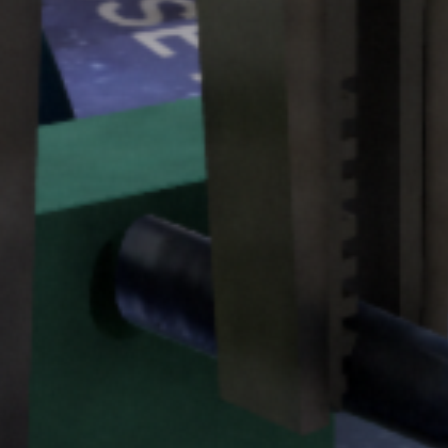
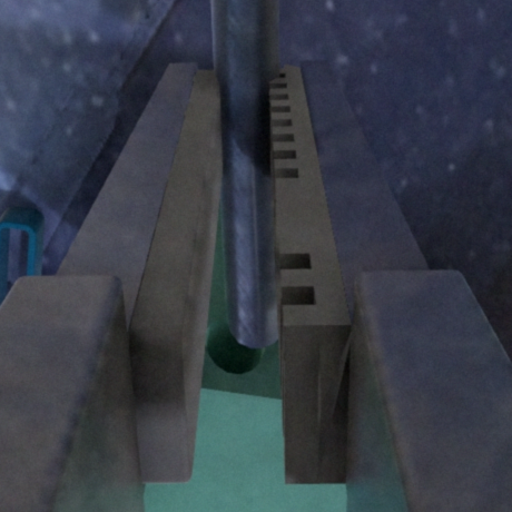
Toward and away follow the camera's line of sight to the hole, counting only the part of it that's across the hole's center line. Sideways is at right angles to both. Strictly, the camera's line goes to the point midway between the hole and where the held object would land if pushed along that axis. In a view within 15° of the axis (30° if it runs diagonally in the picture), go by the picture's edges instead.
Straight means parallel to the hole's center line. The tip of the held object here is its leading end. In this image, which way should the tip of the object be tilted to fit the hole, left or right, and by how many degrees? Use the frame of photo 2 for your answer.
Left, 11 degrees
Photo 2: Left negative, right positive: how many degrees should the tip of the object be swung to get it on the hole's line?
-11°
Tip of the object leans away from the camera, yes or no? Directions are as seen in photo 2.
Yes
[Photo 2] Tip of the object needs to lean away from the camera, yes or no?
No
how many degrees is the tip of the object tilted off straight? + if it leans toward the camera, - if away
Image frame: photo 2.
-2°
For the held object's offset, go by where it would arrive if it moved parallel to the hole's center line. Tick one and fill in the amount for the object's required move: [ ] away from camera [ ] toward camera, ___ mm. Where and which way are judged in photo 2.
Away from camera, 5 mm
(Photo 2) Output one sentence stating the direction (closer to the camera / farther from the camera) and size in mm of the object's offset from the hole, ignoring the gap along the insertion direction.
The object is 5 mm closer to the camera.
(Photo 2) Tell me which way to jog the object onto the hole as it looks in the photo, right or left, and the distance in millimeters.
Left, 2 millimeters
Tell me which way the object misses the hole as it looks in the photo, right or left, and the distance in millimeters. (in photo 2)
Right, 2 millimeters
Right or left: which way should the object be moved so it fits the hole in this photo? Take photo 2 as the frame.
left
